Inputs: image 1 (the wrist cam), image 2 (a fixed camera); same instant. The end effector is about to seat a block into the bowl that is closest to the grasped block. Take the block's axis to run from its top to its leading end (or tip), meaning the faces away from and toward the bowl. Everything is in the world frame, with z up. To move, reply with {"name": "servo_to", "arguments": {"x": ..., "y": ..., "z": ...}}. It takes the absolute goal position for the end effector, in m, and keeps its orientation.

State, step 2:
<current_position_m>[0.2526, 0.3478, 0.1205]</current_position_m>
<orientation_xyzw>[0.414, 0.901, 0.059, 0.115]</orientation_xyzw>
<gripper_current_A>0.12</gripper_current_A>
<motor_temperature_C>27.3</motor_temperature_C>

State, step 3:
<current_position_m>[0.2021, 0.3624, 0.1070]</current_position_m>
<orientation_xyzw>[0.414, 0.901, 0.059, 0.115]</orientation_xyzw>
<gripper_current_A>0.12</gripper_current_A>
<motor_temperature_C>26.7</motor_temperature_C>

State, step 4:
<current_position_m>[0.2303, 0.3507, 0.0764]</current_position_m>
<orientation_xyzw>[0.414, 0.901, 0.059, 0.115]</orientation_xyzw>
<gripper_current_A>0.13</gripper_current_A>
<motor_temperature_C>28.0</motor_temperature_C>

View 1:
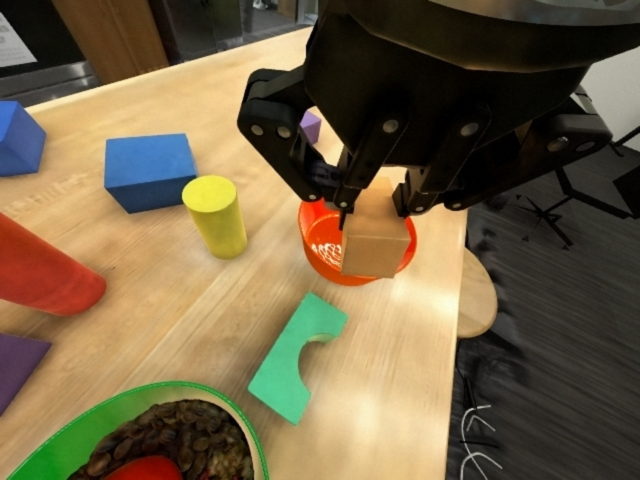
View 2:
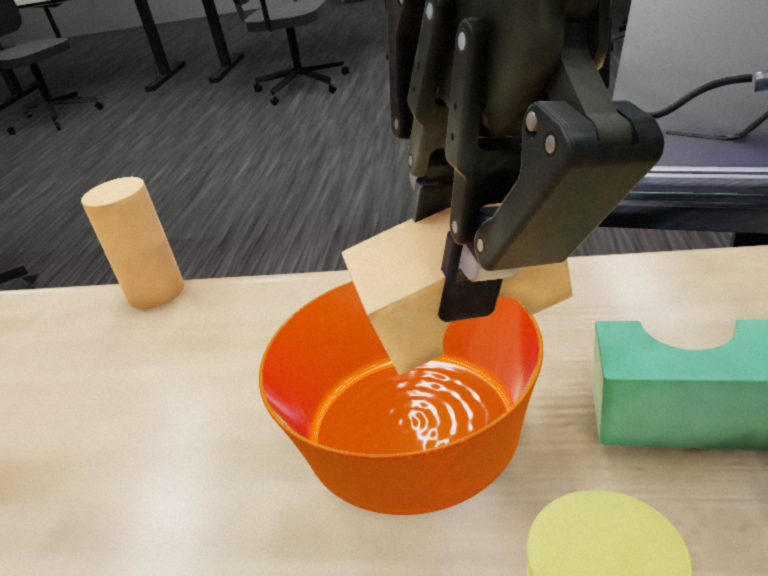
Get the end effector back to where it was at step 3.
{"name": "servo_to", "arguments": {"x": 0.2021, "y": 0.3624, "z": 0.1070}}

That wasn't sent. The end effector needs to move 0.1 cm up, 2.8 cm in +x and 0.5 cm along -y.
{"name": "servo_to", "arguments": {"x": 0.2583, "y": 0.3457, "z": 0.0774}}
